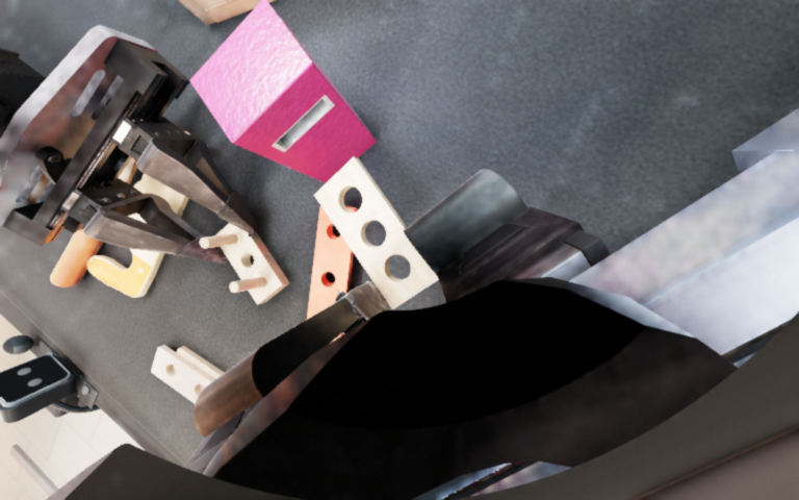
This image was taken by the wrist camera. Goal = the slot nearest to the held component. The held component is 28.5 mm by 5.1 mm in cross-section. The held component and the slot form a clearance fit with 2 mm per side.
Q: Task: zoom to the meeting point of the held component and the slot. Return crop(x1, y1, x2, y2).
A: crop(210, 0, 550, 340)
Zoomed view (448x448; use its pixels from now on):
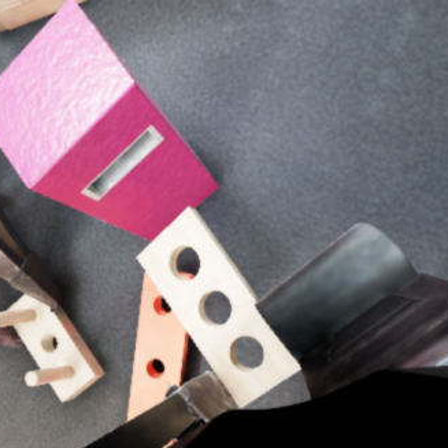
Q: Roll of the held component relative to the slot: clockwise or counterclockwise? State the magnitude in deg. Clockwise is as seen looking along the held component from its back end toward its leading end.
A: Counterclockwise, 8 degrees
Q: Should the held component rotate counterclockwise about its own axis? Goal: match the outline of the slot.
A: No
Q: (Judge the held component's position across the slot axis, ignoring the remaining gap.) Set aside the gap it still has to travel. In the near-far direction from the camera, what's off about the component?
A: It's too near the camera.
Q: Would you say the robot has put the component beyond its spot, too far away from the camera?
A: No
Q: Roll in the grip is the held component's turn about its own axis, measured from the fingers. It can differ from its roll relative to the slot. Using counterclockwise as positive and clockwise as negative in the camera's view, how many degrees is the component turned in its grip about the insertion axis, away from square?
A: +8°
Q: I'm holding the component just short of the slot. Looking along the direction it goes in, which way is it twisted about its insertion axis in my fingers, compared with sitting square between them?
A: Counterclockwise
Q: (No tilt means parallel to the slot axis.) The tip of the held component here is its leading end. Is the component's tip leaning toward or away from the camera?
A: It's leaning toward the camera.
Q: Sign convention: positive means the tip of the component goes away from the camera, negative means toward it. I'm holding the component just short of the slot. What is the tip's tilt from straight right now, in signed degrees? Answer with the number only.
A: -2
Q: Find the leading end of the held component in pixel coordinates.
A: [165, 233]
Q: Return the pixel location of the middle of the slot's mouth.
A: [122, 165]
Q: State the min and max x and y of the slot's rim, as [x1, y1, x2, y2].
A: [86, 130, 158, 196]
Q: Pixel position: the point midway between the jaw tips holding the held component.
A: [245, 348]
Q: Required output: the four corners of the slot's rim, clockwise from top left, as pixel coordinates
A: [86, 188], [147, 130], [158, 142], [100, 196]
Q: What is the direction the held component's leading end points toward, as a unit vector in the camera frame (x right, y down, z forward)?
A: [-0.57, -0.82, 0.06]
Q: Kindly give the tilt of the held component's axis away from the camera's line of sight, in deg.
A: 67 degrees
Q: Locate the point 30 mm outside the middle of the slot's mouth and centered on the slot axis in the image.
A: [165, 225]
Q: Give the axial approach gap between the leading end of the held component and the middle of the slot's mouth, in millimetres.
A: 34 mm
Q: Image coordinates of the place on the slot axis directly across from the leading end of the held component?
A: [171, 233]
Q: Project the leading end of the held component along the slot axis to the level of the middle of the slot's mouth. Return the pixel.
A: [115, 163]
